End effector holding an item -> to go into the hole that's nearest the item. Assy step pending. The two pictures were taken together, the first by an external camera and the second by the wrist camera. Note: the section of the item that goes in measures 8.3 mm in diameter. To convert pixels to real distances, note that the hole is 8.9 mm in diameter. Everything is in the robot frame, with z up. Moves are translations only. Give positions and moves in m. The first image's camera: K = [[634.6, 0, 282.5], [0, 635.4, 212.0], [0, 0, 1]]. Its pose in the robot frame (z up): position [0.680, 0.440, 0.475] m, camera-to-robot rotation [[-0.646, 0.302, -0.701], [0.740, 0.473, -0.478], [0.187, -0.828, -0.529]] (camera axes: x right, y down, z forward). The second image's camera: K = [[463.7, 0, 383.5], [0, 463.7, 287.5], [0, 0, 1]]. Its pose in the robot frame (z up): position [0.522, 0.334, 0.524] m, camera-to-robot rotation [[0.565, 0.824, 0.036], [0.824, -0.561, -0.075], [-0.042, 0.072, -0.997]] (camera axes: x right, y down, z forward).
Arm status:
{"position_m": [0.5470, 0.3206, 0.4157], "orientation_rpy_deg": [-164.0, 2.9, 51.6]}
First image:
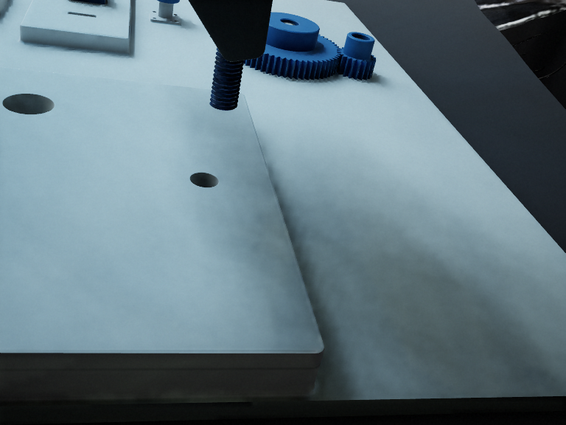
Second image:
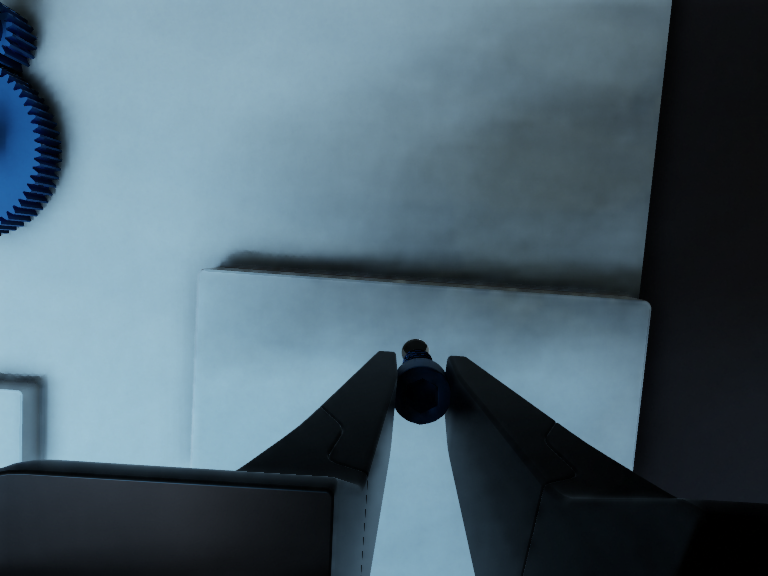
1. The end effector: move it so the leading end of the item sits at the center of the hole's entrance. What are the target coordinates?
[0.5492, 0.3193, 0.3896]
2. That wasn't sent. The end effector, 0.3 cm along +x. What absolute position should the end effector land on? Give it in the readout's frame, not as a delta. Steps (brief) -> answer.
Now at [0.5470, 0.3206, 0.4157]
Move by [0.0030, 0.0000, 0.0000]
x: 0.5470 + 0.0030 = 0.5500
y: 0.3206 + 0.0000 = 0.3206
z: 0.4157 + 0.0000 = 0.4157
=> [0.5500, 0.3206, 0.4157]
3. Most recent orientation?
[-164.0, 2.9, 51.6]
